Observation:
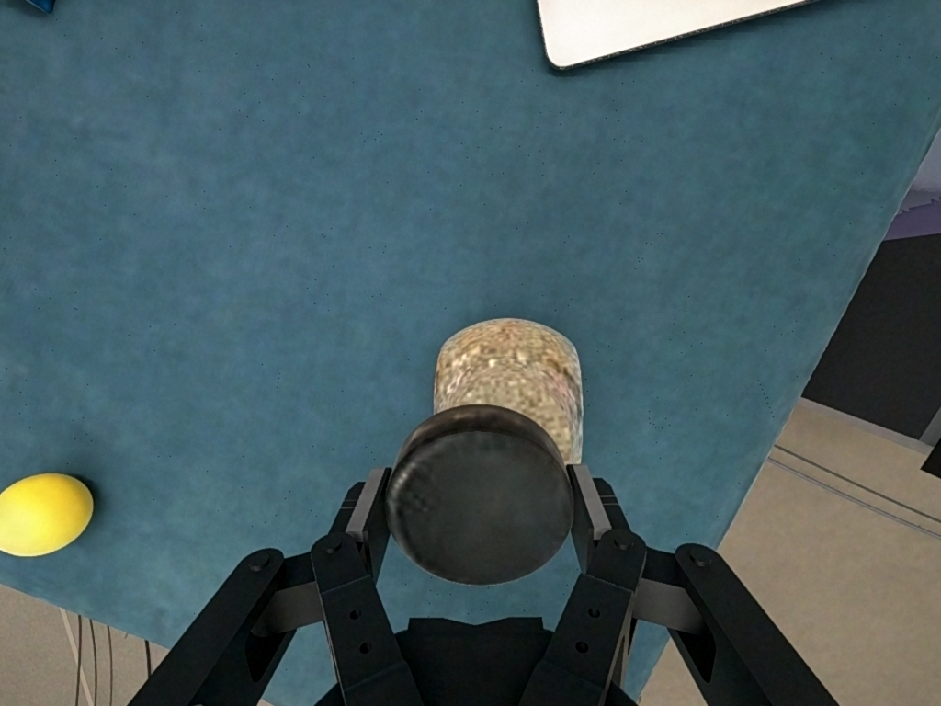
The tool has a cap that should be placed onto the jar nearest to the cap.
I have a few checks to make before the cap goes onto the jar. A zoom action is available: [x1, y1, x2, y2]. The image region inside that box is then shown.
[320, 290, 650, 620]
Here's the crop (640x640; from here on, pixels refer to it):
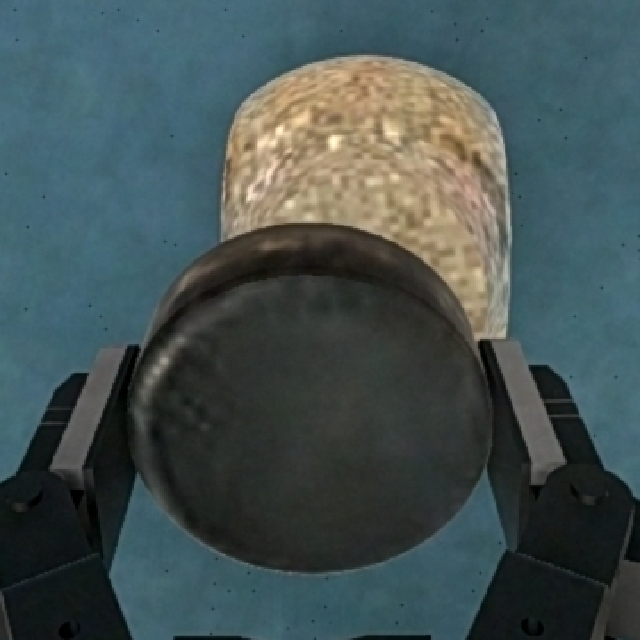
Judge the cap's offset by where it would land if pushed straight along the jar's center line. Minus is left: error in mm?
-10 mm
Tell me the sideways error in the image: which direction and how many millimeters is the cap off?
Left, 10 mm
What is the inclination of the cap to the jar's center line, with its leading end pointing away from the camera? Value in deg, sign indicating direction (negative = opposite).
-11
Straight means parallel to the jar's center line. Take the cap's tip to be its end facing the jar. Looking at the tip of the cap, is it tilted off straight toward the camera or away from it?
Toward
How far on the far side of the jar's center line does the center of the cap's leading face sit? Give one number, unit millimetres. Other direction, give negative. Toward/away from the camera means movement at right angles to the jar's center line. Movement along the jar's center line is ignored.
8
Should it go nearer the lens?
Yes
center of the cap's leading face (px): (309, 371)
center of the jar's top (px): (363, 298)
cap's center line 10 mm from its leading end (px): (309, 403)
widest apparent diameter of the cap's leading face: 333 px
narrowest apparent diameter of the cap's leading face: 282 px
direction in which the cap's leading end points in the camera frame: [0.03, -0.33, 0.94]
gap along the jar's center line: 22 mm
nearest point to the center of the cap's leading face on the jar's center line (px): (363, 336)
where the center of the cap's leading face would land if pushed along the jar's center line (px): (315, 329)
